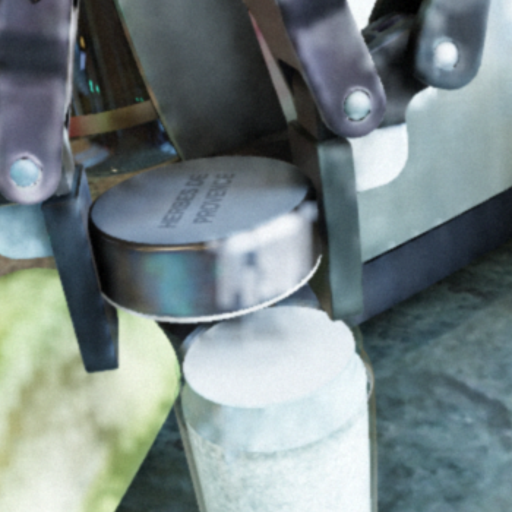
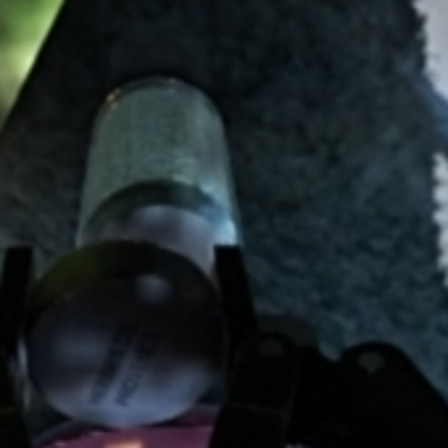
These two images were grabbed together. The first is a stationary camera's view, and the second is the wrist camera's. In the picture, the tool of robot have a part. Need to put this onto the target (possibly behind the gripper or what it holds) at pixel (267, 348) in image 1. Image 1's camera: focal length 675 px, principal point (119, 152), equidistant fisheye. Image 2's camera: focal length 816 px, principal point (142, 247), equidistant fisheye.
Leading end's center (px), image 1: (208, 261)
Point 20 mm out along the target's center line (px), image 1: (254, 266)
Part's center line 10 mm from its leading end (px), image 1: (202, 215)
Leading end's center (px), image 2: (123, 318)
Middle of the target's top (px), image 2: (159, 269)
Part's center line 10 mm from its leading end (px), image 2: (124, 346)
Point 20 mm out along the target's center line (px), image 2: (159, 318)
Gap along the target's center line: 22.4 mm
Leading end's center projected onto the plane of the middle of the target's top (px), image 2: (126, 263)
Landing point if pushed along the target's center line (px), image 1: (226, 352)
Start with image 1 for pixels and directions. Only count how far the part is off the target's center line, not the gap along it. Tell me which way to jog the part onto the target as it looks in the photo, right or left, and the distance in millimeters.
Right, 8.6 millimeters
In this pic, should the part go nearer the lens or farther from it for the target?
Nearer
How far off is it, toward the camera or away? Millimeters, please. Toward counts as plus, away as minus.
-1.3 mm
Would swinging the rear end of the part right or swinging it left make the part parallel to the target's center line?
Left
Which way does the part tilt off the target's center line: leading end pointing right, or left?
Left
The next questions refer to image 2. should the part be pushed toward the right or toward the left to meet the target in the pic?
toward the right
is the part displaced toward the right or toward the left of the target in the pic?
toward the left
